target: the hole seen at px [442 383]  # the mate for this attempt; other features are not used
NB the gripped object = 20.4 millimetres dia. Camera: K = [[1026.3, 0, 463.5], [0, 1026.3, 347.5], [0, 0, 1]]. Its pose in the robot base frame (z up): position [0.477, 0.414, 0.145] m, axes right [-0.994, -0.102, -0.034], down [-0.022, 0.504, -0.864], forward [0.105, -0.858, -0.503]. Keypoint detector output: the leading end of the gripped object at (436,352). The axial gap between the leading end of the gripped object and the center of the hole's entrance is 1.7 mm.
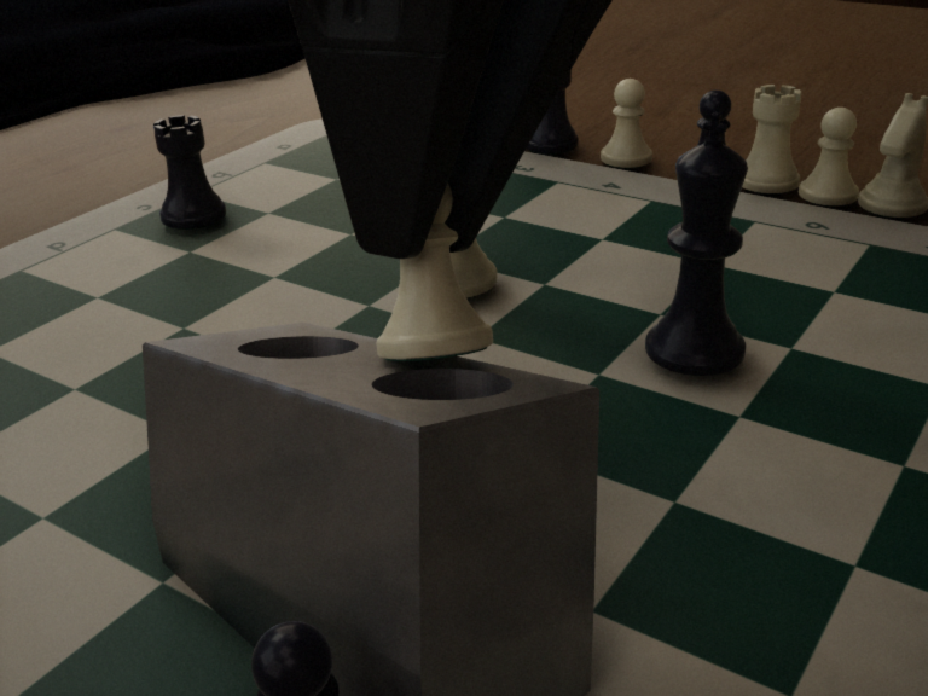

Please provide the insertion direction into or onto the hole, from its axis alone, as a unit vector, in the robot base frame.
[0.00, 0.33, -0.94]
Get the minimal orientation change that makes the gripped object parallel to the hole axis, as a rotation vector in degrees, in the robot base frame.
[-4, -6, -2]
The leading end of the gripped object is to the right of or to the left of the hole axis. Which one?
left
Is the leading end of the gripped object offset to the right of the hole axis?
no
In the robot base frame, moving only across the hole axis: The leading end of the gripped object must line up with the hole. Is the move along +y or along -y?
+y
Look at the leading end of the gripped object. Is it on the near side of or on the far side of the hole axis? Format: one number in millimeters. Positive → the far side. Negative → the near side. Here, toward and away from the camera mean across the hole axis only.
17
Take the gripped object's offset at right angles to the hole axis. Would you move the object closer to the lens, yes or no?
Yes
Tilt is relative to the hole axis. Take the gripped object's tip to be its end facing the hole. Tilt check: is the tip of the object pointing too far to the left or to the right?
right
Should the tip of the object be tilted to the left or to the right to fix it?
The tip should be tilted to the left.
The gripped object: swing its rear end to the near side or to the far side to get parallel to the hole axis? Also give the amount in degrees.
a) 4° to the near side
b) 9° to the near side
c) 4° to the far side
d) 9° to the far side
a
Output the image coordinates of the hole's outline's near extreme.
(442,400)
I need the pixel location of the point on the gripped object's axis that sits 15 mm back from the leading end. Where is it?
(426,267)
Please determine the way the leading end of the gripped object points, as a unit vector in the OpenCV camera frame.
[0.11, 0.99, 0.11]
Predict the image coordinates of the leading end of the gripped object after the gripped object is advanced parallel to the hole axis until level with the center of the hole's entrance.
(436,362)
